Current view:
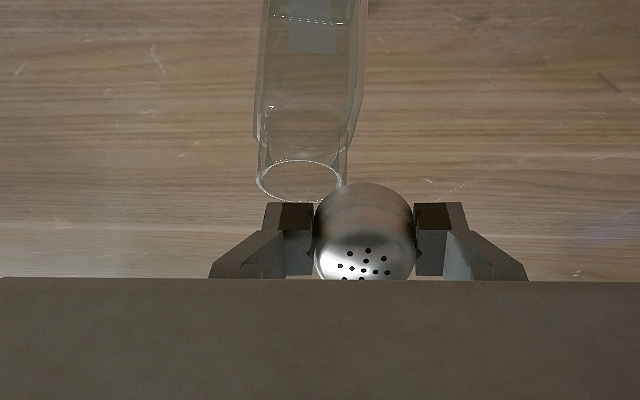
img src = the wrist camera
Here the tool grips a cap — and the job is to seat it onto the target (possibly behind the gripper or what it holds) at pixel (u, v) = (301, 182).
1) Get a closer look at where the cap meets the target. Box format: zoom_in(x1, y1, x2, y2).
zoom_in(210, 70, 540, 400)
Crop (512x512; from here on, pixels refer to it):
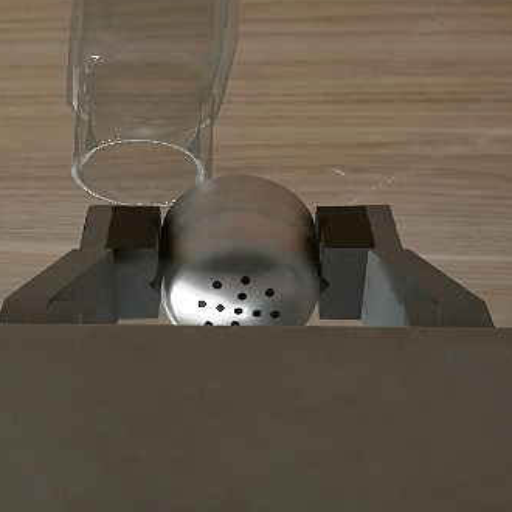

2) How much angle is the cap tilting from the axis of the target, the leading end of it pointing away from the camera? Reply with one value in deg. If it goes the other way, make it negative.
27

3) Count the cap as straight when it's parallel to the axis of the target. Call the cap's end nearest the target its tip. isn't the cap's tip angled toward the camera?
no

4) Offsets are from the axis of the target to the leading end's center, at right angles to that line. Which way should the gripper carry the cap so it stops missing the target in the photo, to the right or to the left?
It should carry it to the left.

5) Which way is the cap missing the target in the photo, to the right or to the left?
It's missing it to the right.

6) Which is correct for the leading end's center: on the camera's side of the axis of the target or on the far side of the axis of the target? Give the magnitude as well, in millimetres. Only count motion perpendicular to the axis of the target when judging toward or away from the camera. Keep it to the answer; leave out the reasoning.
4 mm to the far side

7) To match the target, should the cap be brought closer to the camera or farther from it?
Closer
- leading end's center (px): [238, 240]
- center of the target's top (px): [141, 174]
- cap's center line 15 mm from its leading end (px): [238, 286]
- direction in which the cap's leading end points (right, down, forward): [0.06, -0.55, 0.83]
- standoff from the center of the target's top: 13 mm
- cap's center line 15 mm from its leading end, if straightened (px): [237, 307]
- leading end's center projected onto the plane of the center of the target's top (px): [238, 187]
